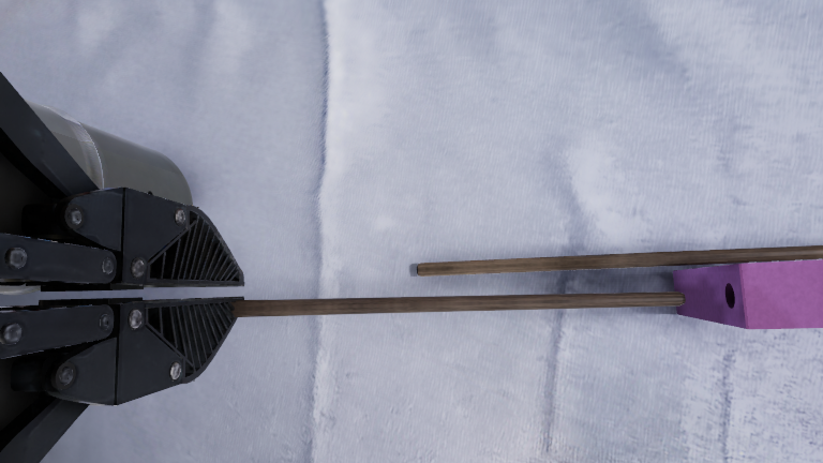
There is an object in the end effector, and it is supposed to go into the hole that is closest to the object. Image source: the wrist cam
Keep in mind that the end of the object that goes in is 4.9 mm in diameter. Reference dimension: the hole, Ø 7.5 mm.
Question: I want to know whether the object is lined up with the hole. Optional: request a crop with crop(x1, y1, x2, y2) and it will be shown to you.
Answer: crop(590, 230, 760, 400)
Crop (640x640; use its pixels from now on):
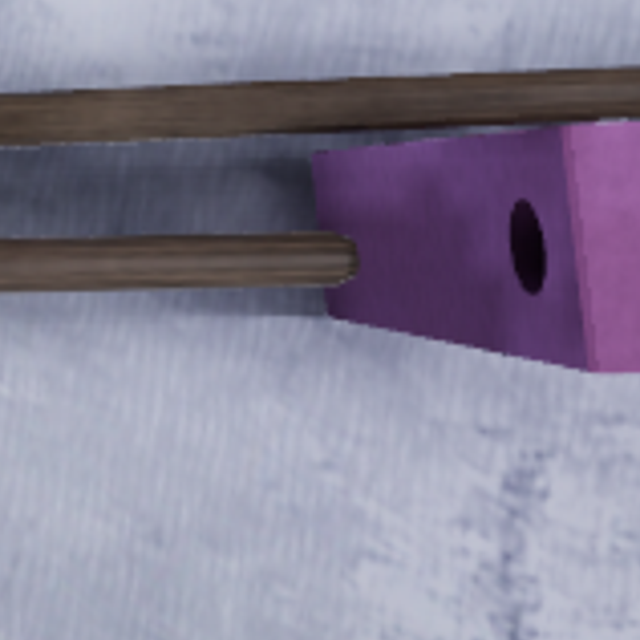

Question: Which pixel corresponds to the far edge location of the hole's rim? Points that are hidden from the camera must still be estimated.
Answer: (510, 247)

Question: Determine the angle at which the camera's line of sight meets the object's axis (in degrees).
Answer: 71.7

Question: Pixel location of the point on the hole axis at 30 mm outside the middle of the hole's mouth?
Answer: (122, 260)

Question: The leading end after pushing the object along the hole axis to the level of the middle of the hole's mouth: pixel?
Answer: (499, 252)

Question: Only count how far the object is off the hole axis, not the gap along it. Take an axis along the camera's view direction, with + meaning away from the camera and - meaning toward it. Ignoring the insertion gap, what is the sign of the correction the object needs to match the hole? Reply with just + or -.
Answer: -

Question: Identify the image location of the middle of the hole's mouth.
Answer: (527, 247)

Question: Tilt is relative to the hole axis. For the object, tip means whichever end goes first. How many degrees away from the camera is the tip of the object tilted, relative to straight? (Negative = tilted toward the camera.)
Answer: 4.2°

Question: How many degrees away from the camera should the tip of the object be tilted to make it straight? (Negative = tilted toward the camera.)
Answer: -4.2°

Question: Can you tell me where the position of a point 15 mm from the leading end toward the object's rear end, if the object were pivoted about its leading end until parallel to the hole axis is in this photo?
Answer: (159, 264)

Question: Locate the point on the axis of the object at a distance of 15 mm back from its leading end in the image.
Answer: (162, 261)

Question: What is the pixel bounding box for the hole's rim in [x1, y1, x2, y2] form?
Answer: [509, 199, 545, 295]

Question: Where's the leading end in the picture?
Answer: (352, 257)

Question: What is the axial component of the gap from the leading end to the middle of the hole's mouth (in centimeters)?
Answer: 1.11

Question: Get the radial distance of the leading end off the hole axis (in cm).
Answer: 0.65
